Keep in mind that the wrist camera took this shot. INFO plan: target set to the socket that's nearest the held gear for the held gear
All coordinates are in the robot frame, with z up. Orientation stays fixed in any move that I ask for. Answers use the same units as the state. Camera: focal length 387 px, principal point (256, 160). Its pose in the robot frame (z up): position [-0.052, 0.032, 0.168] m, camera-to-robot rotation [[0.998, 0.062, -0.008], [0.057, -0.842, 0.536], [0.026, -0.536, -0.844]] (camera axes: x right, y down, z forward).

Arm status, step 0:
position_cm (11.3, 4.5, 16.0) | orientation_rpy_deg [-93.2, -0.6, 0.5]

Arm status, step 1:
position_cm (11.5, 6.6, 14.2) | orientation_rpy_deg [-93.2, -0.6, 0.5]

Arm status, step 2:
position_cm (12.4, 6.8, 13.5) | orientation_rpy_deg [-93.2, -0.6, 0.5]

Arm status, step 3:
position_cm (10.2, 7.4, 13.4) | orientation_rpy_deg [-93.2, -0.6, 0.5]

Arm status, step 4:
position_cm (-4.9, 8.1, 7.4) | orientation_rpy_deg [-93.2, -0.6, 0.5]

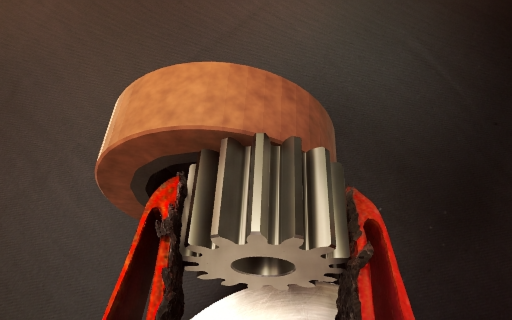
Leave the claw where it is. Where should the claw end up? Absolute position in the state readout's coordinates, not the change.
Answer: (-4.9, 8.1, 7.4)
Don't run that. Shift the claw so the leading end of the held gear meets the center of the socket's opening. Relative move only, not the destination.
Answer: (-1.4, 0.1, -1.7)
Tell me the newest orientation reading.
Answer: [-93.2, -0.6, 0.5]
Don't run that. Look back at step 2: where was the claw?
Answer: (12.4, 6.8, 13.5)
